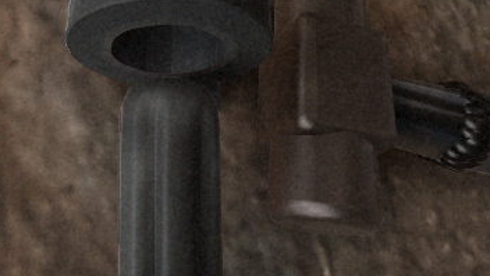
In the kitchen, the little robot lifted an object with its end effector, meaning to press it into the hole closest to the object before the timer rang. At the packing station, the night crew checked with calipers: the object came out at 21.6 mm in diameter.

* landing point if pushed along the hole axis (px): (168,57)
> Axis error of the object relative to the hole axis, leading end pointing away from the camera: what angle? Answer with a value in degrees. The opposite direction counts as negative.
1
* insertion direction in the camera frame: [0.03, -0.93, 0.37]
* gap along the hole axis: 6.8 mm
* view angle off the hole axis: 65°
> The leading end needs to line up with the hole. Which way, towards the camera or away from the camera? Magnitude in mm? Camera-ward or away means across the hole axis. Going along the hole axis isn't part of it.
towards, 2.6 mm
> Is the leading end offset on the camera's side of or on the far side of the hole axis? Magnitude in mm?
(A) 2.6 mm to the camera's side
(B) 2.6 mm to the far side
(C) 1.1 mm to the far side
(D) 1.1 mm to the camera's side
B
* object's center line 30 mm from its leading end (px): (169,229)
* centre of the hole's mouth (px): (168,52)
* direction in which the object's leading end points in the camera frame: [0.00, -0.92, 0.38]
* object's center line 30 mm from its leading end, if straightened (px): (165,229)
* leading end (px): (168,85)
